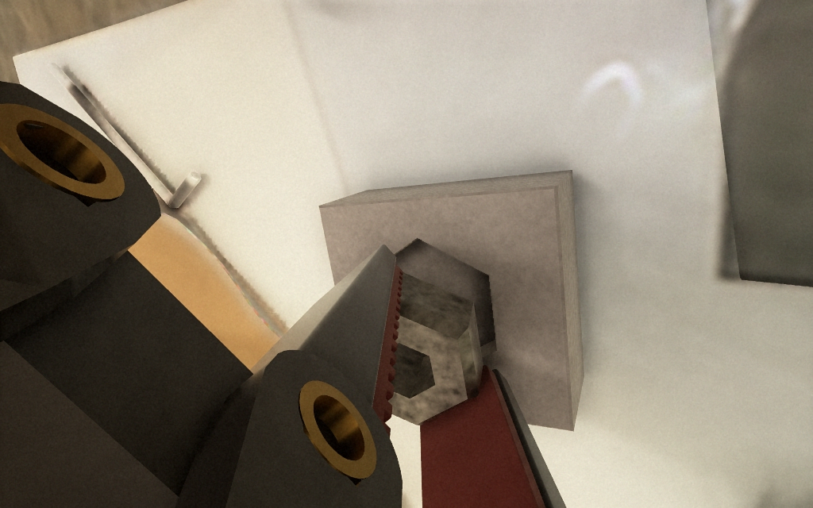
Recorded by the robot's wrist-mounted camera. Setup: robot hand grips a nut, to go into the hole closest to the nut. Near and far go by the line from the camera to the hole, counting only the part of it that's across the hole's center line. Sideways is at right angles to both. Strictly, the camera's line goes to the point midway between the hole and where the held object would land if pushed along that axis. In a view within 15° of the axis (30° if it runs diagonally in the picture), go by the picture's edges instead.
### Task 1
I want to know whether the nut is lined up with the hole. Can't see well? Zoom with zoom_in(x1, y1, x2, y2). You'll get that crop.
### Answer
zoom_in(320, 150, 610, 440)
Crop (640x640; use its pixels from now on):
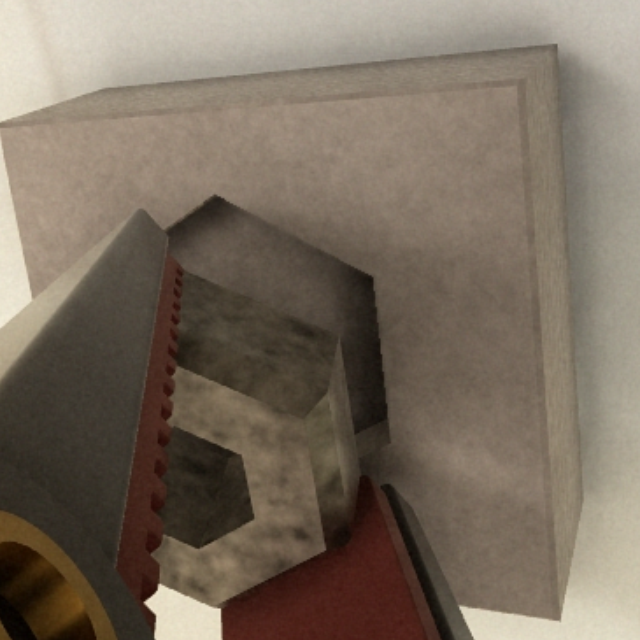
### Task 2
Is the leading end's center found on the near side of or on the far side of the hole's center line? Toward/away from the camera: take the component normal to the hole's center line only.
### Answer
Far side
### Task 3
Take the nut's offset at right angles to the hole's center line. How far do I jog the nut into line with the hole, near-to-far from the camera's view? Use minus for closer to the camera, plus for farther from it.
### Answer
-1.2 mm
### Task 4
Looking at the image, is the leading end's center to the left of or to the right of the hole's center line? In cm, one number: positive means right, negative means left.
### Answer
0.20
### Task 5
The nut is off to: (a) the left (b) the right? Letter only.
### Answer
b
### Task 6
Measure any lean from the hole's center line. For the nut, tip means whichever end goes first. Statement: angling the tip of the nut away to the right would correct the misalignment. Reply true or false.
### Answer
true
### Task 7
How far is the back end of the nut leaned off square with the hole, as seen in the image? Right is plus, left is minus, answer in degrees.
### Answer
13°
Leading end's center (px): (217, 402)
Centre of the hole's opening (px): (238, 355)
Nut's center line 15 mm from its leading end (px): (185, 485)
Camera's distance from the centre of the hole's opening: 12.0 cm
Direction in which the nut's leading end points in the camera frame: [0.23, -0.39, 0.89]
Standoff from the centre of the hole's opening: 0.79 cm
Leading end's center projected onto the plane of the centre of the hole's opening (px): (244, 373)
